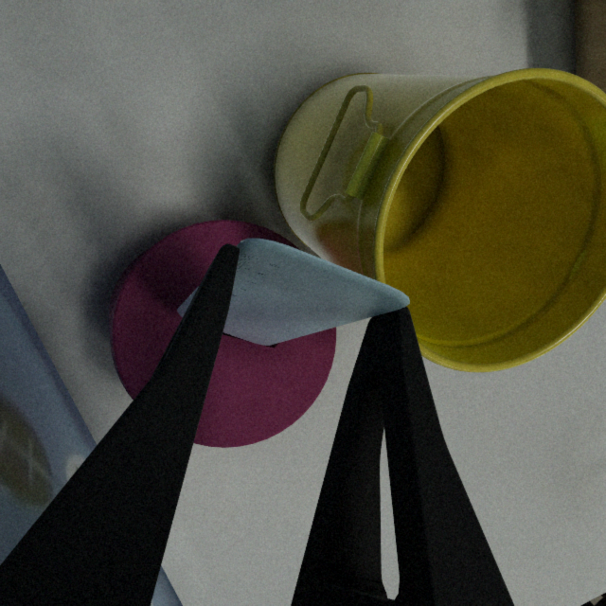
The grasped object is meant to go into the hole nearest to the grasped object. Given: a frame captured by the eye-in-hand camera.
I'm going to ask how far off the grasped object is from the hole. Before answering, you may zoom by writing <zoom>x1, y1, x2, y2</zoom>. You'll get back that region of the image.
<zoom>110, 170, 400, 460</zoom>
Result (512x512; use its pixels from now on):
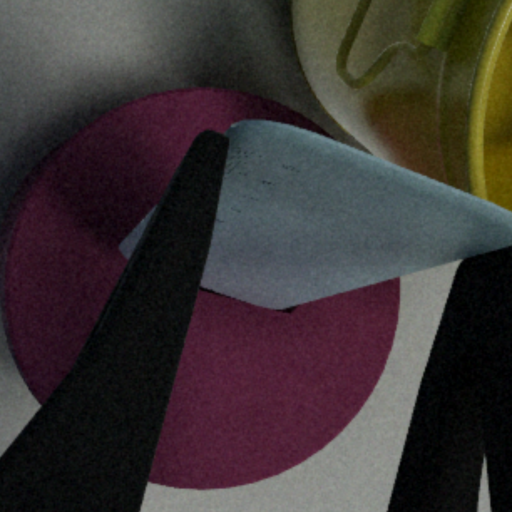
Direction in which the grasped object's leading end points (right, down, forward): [-0.32, 0.14, 0.94]
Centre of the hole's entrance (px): (215, 285)
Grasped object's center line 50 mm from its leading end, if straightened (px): (257, 273)
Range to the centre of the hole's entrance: 24.0 cm

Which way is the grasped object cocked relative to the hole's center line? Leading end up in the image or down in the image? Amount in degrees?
Down, 4°

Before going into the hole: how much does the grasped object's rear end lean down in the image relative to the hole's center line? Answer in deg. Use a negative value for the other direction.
-4

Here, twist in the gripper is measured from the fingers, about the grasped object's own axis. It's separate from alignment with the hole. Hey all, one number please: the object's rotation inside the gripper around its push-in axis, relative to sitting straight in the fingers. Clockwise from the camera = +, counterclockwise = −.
2°

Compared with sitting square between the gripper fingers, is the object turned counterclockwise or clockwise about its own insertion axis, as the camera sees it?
Clockwise
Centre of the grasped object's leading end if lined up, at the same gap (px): (222, 284)
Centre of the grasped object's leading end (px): (198, 282)

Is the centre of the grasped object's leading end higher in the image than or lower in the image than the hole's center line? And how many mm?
0 mm

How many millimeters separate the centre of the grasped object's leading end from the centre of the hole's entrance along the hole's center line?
Unclear when looking along the axis: probably 0 to 22 mm. A side view would settle it.
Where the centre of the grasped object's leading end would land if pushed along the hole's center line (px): (192, 283)

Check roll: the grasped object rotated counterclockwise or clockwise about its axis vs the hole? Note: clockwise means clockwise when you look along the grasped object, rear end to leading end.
Clockwise

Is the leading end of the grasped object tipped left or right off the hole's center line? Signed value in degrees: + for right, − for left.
+1
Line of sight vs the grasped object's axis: 12°
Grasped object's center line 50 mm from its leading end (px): (253, 254)
